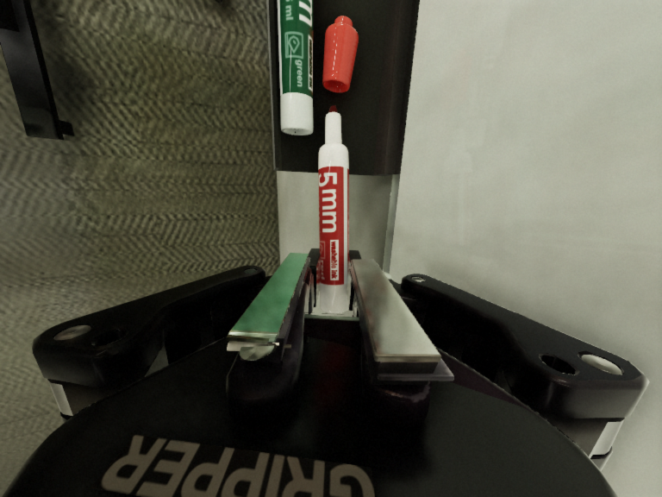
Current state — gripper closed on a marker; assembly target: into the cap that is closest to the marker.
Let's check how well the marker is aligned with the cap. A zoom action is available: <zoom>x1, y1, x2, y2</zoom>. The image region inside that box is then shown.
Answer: <zoom>280, 40, 400, 160</zoom>
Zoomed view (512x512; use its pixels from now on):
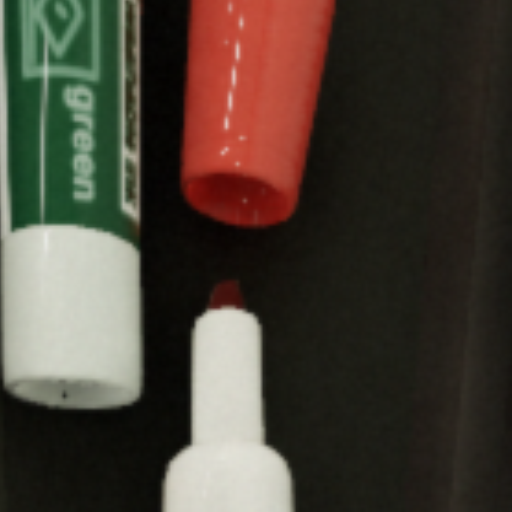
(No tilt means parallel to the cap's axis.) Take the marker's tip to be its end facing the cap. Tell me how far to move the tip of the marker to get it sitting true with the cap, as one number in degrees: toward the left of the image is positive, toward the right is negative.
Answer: -8°
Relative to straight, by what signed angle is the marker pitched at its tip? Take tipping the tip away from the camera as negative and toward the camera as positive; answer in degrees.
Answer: -10°
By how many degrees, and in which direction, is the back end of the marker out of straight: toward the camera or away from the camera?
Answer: 10°, toward the camera
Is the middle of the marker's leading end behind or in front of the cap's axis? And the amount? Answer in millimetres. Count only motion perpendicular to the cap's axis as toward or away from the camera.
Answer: in front, 4.9 mm
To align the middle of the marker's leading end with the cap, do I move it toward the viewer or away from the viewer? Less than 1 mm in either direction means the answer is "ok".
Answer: away
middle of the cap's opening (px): (238, 200)
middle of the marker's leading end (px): (226, 283)
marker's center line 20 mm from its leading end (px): (227, 442)
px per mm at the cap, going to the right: 7.5
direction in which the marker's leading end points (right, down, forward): [-0.01, -1.00, -0.09]
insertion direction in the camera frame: [0.13, -0.96, -0.25]
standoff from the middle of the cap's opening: 11.6 mm
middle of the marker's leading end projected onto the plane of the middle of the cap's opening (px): (238, 182)
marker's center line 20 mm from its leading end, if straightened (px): (206, 448)
